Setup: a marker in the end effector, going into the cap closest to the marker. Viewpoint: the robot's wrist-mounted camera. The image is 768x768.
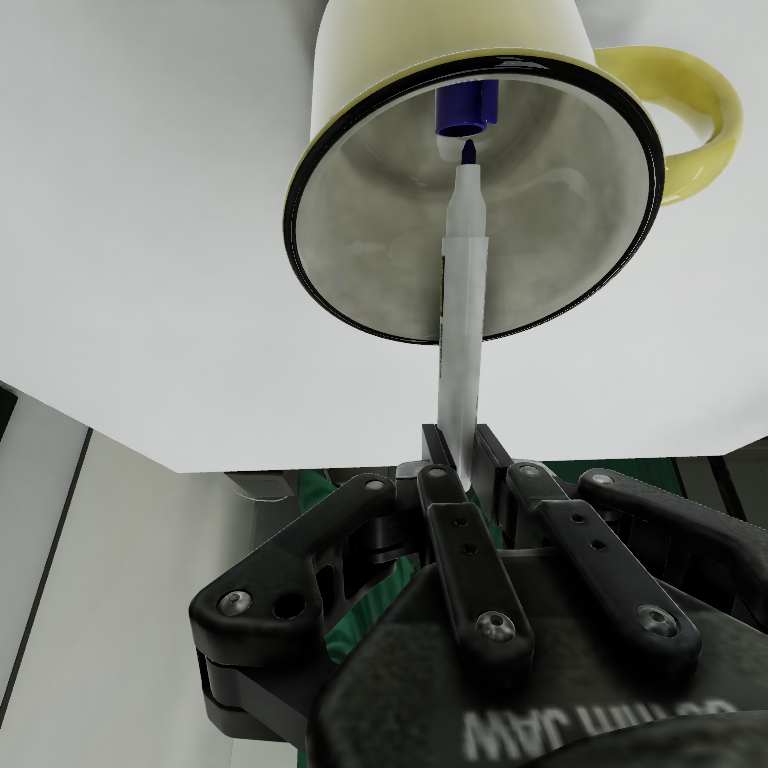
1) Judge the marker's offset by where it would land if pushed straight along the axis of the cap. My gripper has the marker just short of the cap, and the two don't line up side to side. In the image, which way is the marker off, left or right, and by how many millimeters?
Right, 2.8 mm
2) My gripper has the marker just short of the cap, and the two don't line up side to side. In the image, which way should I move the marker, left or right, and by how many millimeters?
Left, 2.8 mm
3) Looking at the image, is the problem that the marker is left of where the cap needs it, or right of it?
It's right of it.
